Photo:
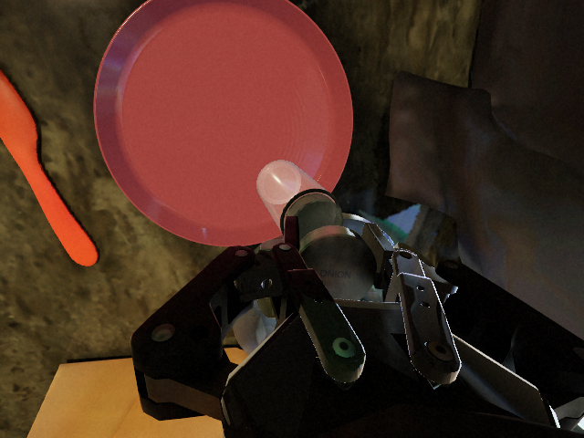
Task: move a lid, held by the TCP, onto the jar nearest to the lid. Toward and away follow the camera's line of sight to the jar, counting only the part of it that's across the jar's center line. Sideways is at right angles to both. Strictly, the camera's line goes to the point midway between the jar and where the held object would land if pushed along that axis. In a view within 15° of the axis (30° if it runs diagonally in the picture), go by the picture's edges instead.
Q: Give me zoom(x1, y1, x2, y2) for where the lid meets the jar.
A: zoom(240, 130, 400, 290)
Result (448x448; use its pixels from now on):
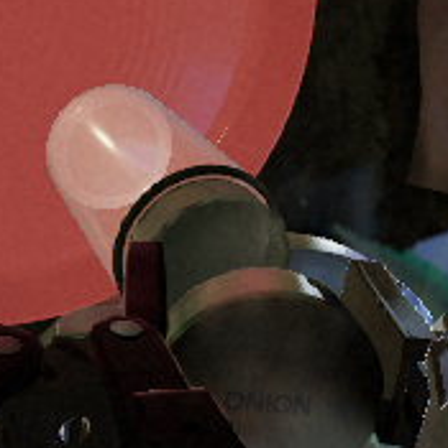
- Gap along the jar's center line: 30 mm

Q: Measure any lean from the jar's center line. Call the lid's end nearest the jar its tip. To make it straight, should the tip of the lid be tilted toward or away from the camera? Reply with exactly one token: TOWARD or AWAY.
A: TOWARD

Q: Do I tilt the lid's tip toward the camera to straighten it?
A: Yes.
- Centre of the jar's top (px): [216, 269]
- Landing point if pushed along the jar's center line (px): [200, 299]
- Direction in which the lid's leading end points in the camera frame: [-0.03, -0.31, 0.95]
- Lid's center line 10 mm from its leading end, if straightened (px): [279, 399]

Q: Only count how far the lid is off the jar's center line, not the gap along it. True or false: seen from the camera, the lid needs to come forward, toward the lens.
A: True

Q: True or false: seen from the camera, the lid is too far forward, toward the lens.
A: False
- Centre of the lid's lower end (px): [255, 370]
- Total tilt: 18°
